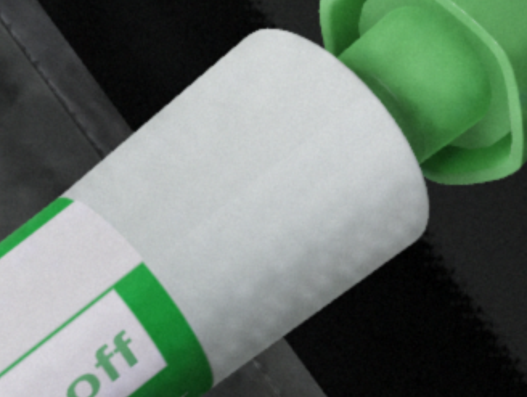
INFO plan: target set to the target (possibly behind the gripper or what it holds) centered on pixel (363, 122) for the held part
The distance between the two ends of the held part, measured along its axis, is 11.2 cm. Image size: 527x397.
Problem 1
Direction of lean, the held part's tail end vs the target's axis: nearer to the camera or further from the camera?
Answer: Further

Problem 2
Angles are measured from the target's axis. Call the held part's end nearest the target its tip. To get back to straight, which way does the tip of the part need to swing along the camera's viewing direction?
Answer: Away from the camera

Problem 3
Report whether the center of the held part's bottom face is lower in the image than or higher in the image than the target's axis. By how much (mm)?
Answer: 1 mm higher

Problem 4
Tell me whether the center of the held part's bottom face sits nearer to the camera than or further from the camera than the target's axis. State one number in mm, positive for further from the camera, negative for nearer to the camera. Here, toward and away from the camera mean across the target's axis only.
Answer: 1

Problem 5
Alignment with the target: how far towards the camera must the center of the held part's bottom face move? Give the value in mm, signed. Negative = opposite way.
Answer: 1

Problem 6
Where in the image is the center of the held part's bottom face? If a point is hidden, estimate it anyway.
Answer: (331, 137)

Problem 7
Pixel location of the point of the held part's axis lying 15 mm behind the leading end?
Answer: (171, 263)

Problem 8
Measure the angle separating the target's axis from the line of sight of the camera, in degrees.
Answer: 59

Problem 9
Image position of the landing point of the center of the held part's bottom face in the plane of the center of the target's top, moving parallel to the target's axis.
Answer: (355, 118)
